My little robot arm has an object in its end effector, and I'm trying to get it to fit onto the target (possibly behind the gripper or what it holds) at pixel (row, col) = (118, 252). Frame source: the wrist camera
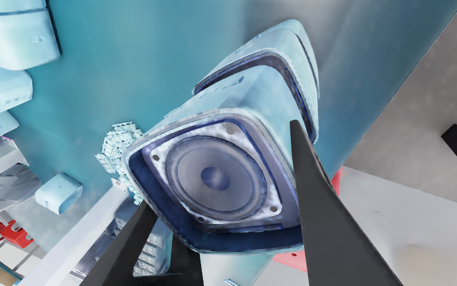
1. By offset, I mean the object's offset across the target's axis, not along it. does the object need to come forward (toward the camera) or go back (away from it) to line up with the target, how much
forward, 8.2 mm
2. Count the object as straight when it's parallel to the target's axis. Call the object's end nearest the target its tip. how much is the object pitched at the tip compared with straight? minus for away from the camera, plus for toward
-6°
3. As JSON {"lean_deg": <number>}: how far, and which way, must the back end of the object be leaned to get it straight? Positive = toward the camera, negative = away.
{"lean_deg": -6}
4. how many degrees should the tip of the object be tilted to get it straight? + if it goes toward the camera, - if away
+6°
